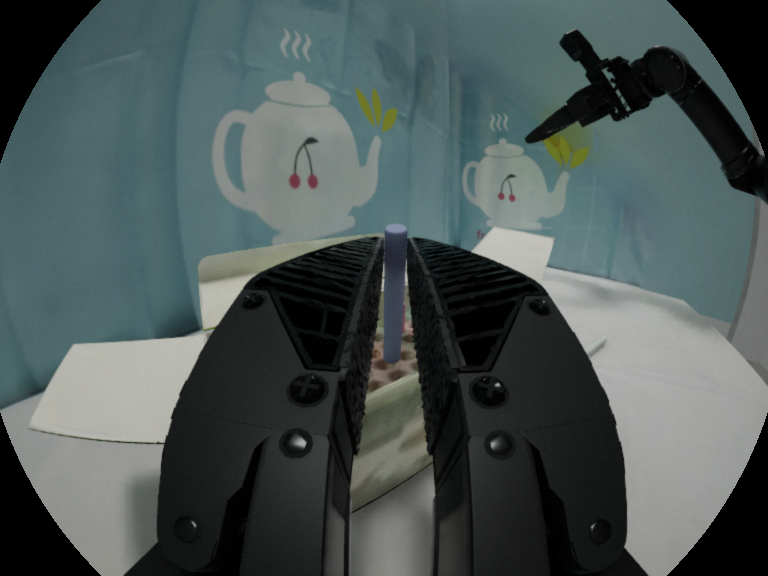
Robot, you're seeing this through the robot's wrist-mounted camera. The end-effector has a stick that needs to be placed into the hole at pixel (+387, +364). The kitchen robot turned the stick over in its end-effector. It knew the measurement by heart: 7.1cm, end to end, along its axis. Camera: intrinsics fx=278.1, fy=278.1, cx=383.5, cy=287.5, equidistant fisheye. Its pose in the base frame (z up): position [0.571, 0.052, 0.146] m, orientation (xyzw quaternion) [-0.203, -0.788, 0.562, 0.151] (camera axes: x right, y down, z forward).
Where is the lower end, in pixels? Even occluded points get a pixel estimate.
[391, 357]

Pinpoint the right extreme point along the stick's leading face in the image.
[400, 357]

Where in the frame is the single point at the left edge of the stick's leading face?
[383, 356]

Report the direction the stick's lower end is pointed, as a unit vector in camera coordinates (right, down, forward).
[0.00, 0.78, 0.62]

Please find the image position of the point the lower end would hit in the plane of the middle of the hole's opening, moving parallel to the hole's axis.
[391, 360]

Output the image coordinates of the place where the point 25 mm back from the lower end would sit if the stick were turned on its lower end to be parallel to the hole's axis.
[393, 311]

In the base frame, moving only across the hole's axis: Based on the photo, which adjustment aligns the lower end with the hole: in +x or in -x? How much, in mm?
3.9 mm +x

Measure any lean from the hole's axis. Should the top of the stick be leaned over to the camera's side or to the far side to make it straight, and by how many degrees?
To the far side, 20 degrees.

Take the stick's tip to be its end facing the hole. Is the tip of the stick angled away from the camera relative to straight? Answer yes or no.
yes

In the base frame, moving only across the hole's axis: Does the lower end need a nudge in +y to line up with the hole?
Yes

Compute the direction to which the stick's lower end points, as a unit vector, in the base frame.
[-0.17, -0.29, -0.94]

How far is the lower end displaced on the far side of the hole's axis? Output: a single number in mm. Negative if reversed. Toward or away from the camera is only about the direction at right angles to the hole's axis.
3.8

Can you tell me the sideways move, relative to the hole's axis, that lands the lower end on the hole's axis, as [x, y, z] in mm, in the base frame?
[3.9, 2.1, 0.0]
